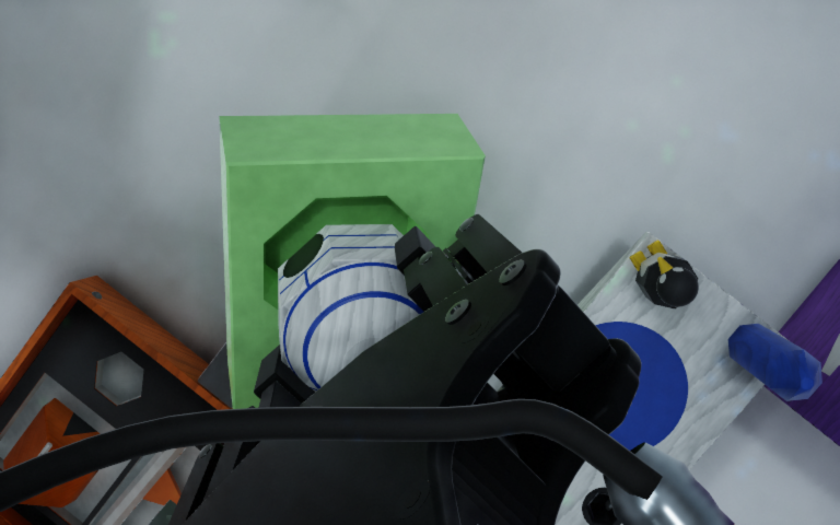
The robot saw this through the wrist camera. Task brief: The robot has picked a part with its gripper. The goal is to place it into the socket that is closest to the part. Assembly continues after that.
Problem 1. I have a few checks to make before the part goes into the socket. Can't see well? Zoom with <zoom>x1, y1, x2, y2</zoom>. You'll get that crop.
<zoom>190, 100, 490, 400</zoom>
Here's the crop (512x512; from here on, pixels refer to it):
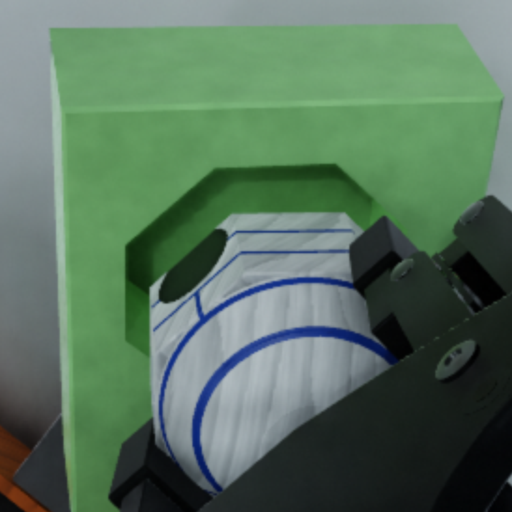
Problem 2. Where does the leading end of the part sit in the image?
(283, 331)
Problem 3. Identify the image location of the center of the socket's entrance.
(266, 285)
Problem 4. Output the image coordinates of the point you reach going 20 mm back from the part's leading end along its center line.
(301, 404)
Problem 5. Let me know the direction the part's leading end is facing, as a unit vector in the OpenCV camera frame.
[-0.19, -0.45, 0.87]
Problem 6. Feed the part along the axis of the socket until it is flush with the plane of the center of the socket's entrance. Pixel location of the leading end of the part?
(271, 294)
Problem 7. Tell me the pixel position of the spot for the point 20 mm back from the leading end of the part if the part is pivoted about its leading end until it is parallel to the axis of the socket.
(312, 423)
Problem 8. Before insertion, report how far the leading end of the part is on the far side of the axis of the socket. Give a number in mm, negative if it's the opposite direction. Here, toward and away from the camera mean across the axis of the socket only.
+2
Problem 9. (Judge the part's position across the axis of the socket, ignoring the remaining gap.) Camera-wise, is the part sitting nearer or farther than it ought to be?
farther
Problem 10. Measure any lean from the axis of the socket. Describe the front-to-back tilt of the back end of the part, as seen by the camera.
Leaning toward the camera
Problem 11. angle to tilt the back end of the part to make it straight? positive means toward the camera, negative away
-11°
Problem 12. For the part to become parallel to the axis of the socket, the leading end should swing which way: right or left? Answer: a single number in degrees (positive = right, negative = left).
-2
